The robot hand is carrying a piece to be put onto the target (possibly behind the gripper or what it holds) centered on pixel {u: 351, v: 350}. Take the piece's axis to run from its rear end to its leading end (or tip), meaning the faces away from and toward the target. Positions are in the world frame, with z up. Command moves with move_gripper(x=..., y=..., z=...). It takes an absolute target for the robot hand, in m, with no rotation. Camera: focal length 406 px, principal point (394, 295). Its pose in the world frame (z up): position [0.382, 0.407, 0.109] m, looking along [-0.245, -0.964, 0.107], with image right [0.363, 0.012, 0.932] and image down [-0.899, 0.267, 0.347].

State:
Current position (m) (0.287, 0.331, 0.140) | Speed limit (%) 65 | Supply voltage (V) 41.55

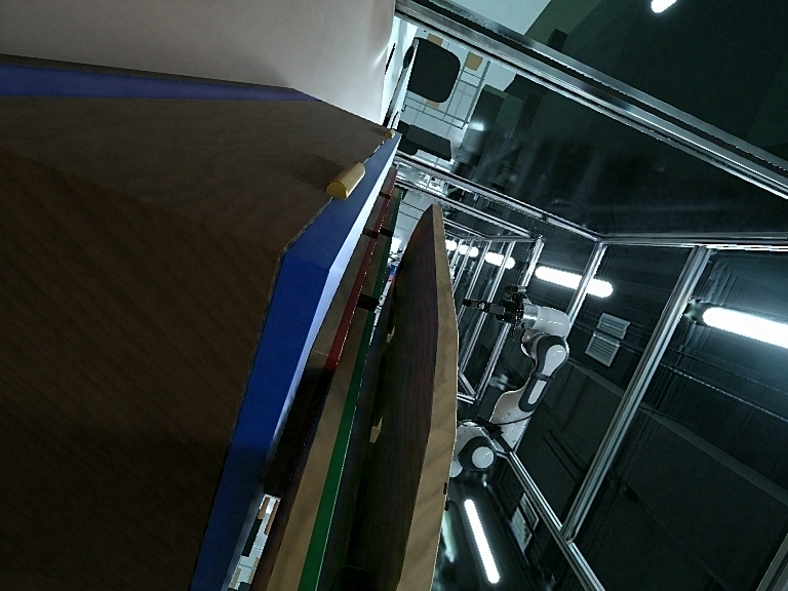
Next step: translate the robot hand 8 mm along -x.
move_gripper(x=0.279, y=0.331, z=0.140)
